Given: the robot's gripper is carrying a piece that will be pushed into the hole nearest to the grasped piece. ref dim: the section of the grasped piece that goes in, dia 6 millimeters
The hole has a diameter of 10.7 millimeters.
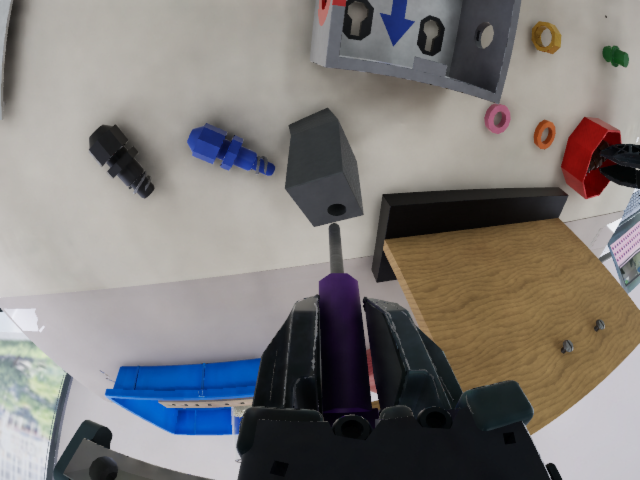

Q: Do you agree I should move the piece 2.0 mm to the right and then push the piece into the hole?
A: No. Swing the piece's back end 17.6° away from the viewer, pivoting on its leading end. Then make that move, and push it straight in.
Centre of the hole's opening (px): (336, 209)
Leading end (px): (333, 225)
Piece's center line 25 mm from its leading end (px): (336, 257)
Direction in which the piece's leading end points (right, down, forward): [0.00, -0.64, 0.77]
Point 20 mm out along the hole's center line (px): (338, 240)
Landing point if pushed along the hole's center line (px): (333, 210)
